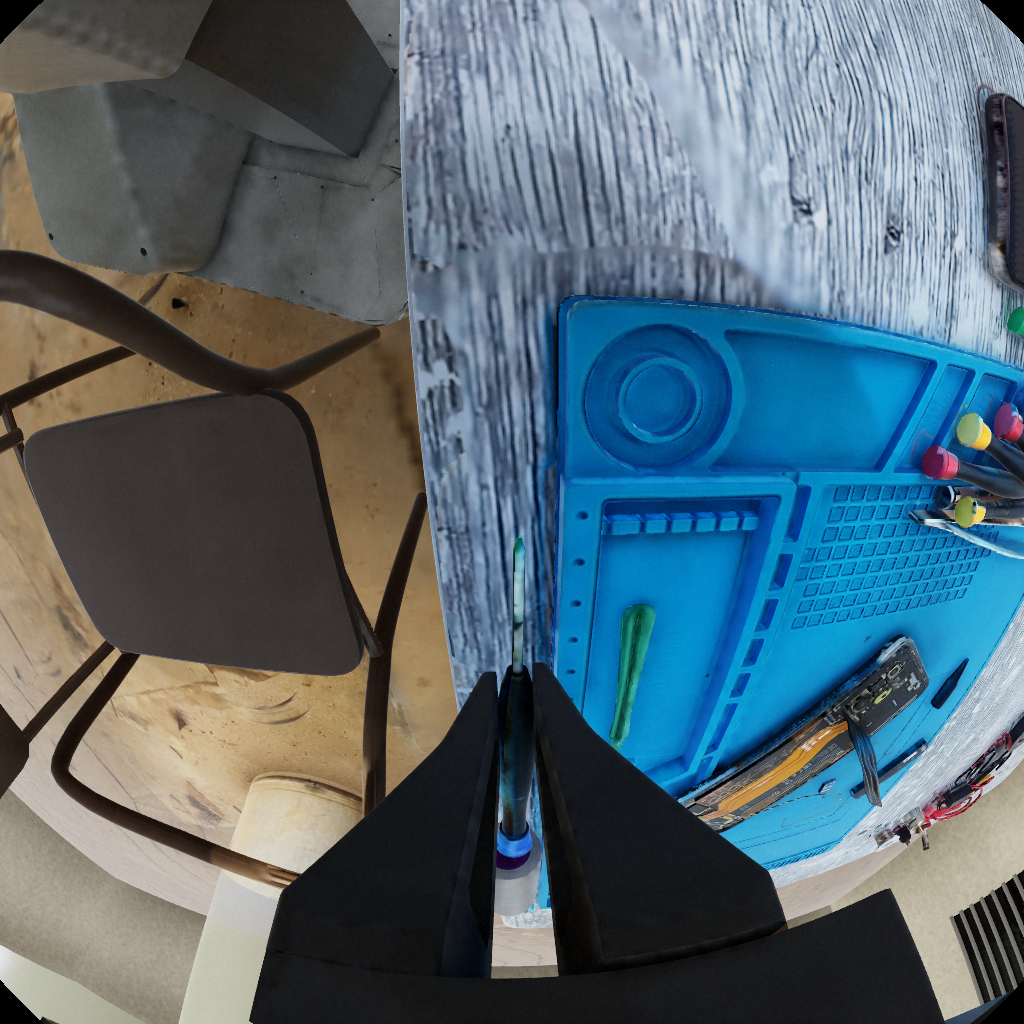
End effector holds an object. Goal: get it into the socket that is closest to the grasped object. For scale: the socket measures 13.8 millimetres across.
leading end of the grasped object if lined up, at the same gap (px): (507, 842)

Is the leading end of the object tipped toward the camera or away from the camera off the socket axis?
toward

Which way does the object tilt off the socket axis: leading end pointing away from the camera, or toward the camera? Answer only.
toward
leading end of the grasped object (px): (513, 843)

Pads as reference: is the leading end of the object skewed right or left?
left
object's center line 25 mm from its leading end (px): (514, 808)
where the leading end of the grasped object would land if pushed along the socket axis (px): (513, 850)

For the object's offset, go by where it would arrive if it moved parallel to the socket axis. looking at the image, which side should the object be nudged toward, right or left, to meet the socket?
left
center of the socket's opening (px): (507, 850)
